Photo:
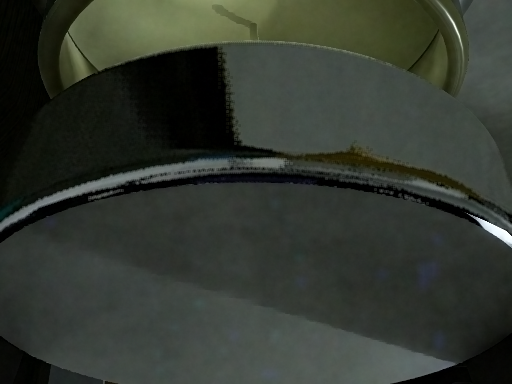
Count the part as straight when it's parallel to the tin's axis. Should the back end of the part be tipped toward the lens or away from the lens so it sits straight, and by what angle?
Away from the lens, 16°

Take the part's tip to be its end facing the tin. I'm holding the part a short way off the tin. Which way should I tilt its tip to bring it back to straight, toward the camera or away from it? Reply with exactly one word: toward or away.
toward

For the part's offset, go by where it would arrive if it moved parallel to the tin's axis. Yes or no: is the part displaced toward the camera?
No

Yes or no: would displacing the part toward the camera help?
Yes

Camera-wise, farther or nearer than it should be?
Farther
